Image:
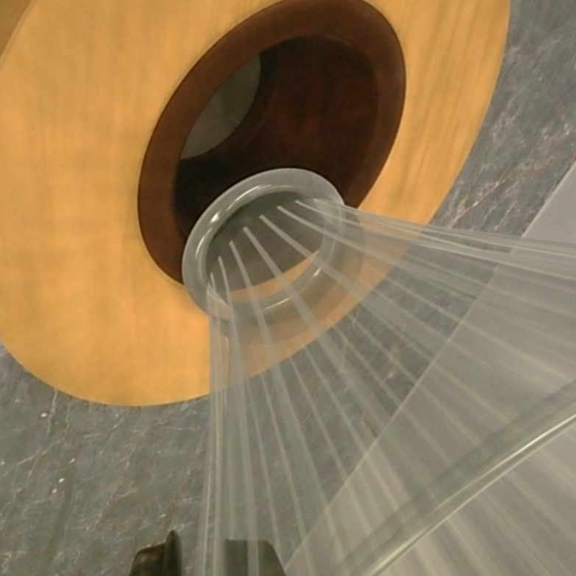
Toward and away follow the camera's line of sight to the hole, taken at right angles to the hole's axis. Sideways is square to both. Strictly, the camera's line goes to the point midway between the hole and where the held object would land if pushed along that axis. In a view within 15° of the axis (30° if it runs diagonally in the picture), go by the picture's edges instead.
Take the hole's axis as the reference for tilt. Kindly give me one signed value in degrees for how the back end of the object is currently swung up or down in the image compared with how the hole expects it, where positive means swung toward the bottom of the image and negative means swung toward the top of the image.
+6°
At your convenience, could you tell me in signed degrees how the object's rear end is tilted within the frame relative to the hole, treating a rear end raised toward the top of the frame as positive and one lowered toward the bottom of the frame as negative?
-6°
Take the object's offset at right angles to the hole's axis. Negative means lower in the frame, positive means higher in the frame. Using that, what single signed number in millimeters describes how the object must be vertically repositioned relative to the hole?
+15.1 mm
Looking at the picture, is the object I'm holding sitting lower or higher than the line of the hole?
lower
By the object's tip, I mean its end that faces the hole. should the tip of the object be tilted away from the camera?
no
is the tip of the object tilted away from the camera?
yes
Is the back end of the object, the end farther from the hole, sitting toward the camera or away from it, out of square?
Toward the camera
